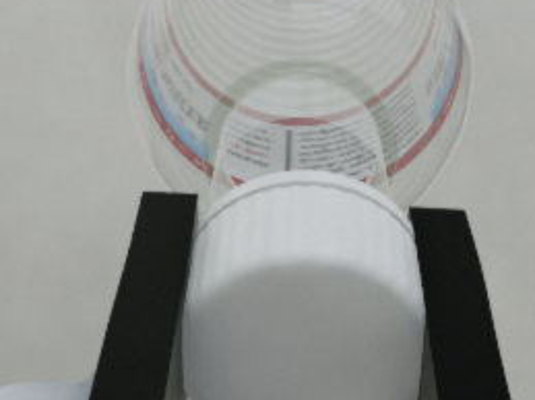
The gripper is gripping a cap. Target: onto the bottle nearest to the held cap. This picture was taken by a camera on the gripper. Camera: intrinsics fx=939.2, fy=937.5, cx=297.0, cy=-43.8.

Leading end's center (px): [304, 269]
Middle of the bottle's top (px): [299, 153]
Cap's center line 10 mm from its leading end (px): [303, 330]
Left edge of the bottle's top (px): [200, 153]
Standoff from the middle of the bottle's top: 29.8 mm
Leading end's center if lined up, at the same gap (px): [298, 268]
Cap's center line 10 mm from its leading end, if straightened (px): [304, 322]
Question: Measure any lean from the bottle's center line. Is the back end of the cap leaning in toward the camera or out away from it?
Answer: away
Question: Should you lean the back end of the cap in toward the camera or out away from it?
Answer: toward
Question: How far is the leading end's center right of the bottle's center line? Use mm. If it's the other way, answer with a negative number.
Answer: 0.7
